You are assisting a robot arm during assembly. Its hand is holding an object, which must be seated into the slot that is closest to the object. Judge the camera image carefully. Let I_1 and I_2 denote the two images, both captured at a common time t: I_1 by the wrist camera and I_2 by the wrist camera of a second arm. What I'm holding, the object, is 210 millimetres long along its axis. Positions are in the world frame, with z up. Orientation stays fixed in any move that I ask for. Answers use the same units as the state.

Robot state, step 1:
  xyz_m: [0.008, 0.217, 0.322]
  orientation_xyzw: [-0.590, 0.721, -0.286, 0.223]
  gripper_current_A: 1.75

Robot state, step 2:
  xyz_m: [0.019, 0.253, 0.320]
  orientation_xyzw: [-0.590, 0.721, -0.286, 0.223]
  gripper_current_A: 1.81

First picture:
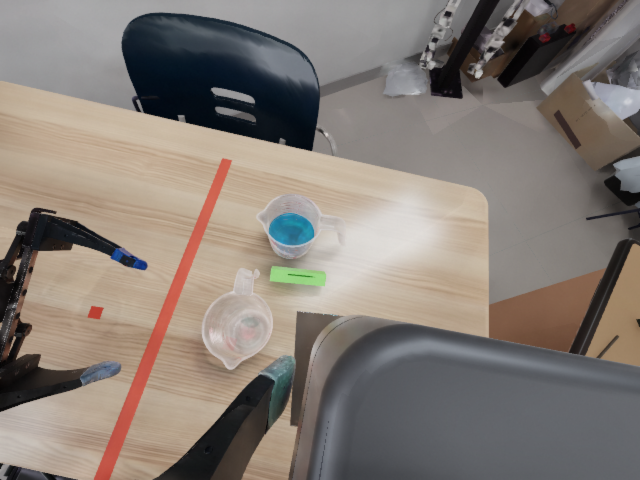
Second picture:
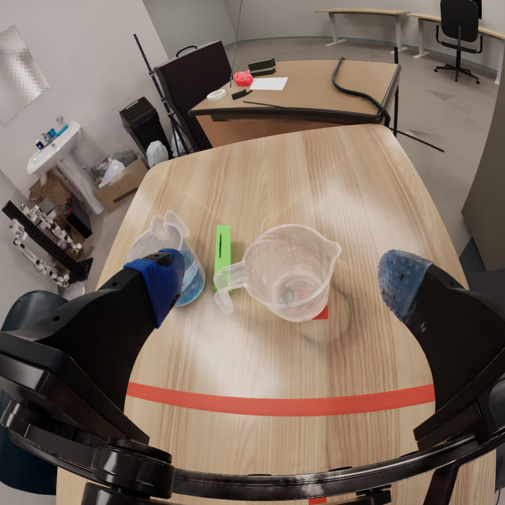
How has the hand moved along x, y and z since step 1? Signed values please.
[0.011, 0.036, -0.002]
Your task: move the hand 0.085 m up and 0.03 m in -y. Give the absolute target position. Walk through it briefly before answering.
Now at [0.019, 0.253, 0.320]
Move by [0.000, -0.030, 0.085]
x: 0.019 + 0.000 = 0.019
y: 0.253 - 0.030 = 0.223
z: 0.320 + 0.085 = 0.405
Answer: [0.019, 0.223, 0.405]
